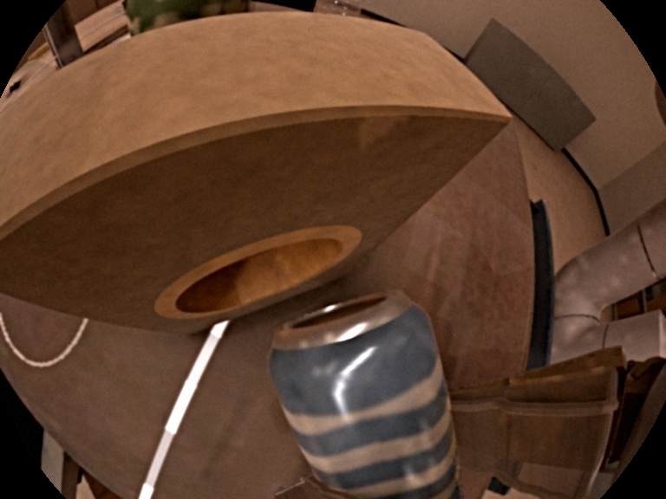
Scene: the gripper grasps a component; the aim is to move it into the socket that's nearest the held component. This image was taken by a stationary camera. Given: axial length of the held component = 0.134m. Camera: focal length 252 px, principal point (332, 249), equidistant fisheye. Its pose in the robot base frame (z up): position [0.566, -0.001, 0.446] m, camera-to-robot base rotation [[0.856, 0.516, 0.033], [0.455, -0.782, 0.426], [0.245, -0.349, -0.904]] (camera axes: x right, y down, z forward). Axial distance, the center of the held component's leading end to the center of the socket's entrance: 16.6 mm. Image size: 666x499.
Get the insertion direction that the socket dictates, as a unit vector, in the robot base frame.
[-0.80, 0.60, 0.00]
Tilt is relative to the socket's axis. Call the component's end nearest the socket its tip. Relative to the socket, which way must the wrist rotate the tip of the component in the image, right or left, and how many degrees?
Left, 5.9 degrees
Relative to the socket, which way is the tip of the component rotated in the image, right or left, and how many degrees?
Right, 5.9 degrees
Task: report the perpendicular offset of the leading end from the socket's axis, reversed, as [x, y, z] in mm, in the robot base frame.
[-11.2, -14.8, 0.5]
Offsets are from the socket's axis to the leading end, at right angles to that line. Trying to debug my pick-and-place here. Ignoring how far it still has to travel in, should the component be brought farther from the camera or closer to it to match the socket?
Closer
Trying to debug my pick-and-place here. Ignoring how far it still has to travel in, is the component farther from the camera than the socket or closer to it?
Farther
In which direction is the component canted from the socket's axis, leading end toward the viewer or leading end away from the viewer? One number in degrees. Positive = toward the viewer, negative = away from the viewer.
7.6
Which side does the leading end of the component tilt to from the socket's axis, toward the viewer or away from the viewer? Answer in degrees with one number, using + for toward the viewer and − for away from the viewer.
7.6
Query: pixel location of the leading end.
(337, 310)
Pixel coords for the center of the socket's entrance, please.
(262, 282)
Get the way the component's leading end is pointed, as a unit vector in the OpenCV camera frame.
[-0.30, -0.95, 0.12]
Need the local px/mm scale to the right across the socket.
3.2
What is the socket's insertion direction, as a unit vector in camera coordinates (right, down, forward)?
[-0.41, -0.88, 0.23]
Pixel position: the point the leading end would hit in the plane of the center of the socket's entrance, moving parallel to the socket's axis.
(316, 262)
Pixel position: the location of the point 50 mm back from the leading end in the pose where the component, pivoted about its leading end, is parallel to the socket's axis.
(398, 438)
